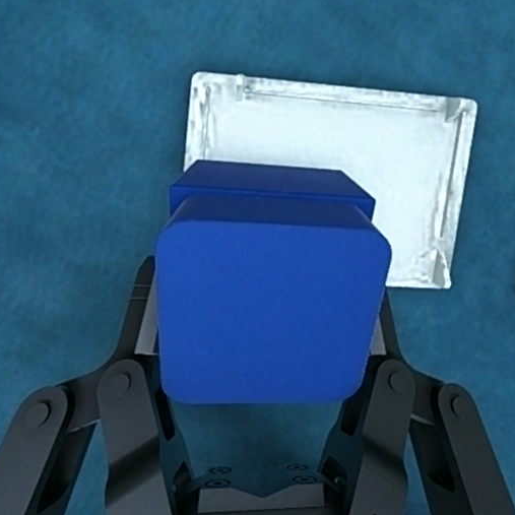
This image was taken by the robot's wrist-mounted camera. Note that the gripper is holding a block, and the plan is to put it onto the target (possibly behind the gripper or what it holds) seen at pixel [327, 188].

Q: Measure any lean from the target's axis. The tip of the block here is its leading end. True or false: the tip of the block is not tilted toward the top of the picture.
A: False
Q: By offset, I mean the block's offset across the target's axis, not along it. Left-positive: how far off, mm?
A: 32 mm
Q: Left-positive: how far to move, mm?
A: -32 mm
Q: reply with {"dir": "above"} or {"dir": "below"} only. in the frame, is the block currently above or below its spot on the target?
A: {"dir": "below"}
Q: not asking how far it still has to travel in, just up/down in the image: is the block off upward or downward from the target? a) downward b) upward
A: a
